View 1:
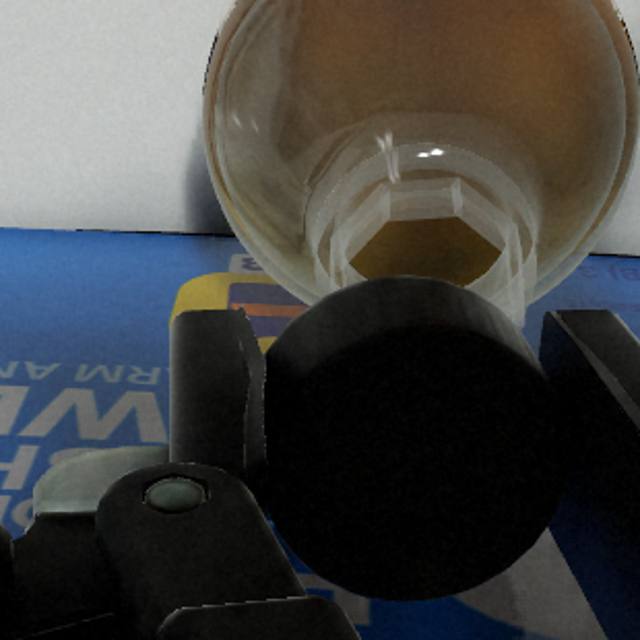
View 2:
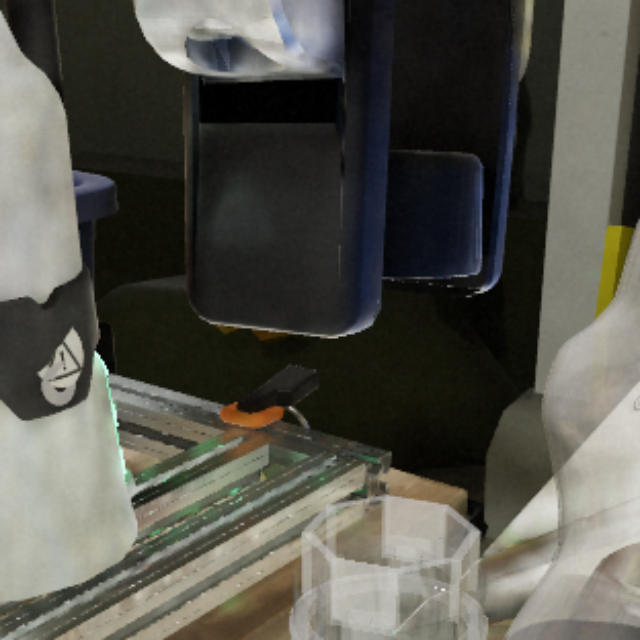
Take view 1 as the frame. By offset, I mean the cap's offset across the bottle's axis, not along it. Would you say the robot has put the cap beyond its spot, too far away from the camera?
No
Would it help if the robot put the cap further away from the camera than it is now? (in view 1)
Yes
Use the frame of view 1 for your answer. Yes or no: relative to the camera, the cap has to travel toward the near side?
No
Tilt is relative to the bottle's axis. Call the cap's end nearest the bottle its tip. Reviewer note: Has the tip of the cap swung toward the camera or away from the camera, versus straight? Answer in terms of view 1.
The tip has swung 3° away from the camera.
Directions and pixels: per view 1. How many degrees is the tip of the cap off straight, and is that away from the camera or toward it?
3°, away from the camera
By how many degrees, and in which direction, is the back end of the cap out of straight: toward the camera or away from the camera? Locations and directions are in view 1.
3°, toward the camera
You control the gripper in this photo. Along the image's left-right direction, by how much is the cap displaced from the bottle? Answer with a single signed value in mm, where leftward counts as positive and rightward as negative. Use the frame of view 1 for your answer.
+4 mm
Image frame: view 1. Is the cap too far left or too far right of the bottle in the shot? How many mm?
Left, 4 mm
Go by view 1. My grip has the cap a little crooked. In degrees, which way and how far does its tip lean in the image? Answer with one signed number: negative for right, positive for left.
10°
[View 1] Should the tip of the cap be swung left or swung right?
It should be swung right.
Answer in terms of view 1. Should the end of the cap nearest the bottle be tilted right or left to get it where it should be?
right
